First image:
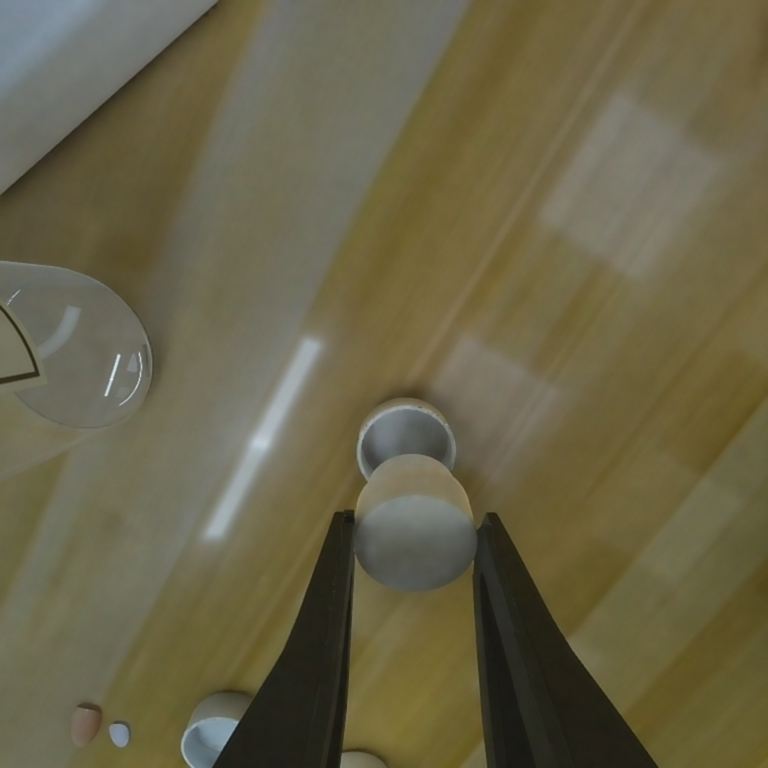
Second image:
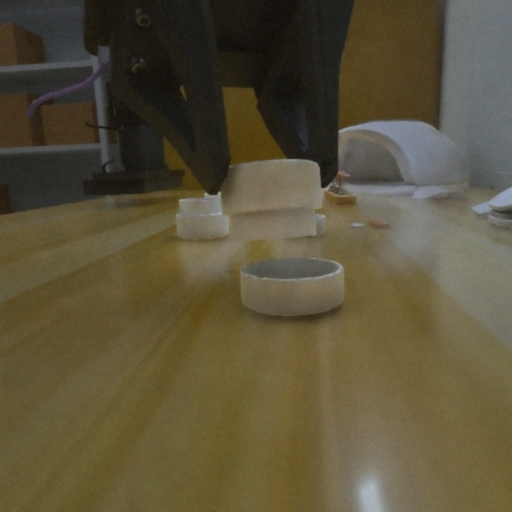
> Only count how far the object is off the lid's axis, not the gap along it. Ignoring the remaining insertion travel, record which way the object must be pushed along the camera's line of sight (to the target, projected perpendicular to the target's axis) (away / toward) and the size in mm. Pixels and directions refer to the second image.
Toward, 8.4 mm

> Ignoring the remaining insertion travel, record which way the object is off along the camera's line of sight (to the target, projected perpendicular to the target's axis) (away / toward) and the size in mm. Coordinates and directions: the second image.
Away, 8.4 mm

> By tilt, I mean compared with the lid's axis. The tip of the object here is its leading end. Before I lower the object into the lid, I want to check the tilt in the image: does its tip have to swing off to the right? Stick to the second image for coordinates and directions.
No

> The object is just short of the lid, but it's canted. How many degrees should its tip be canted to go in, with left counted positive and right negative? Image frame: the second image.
+2°

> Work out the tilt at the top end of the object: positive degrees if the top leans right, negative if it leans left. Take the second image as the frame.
-2°

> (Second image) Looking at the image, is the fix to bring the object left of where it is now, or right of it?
The fix is to bring it right.

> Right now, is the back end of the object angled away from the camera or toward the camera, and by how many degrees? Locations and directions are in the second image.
Away from the camera, 8 degrees

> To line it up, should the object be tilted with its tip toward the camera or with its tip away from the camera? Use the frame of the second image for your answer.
Tilt it 8° with its tip away from the camera.
